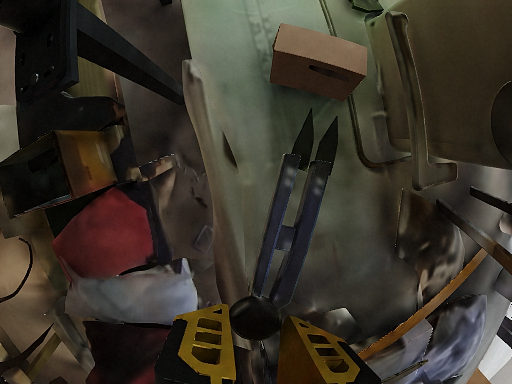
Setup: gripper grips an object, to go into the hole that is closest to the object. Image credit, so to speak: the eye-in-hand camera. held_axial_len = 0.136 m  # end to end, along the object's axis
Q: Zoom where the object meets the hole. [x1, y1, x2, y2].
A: [170, 40, 450, 320]
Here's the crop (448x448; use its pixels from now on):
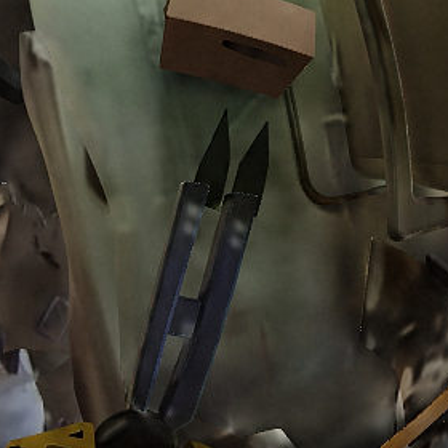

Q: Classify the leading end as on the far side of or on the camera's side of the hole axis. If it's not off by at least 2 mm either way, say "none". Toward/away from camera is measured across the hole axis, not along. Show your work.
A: Leading end at x=247, y=114, hole at x=256, y=53
Gap along the axis ≈ 30.4 mm
Pushed straight in, it lands at x=256, y=42
Its miss has a component of 11.0 px towards the camera
Scale that way ≈ 1.51 px/mm
Offset = 11.0 / 1.51 = 7.3 mm
Answer: Camera's side

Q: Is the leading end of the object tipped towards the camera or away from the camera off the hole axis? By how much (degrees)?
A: Towards, 6°

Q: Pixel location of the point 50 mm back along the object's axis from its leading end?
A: x=210, y=261

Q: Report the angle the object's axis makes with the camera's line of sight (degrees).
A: 70°
